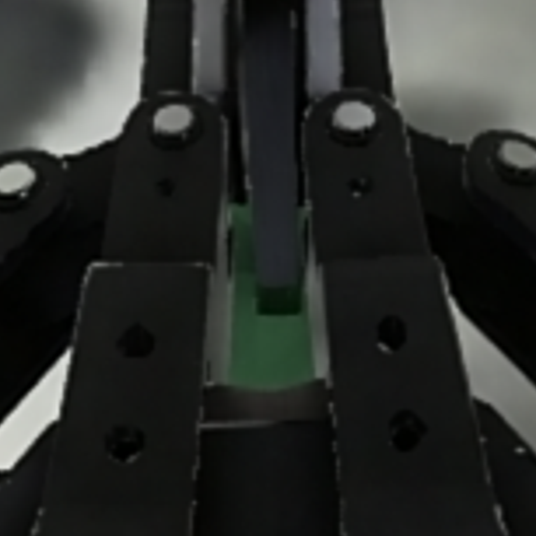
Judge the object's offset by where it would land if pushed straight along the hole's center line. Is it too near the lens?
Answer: No
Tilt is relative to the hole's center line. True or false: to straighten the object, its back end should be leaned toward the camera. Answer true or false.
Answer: true
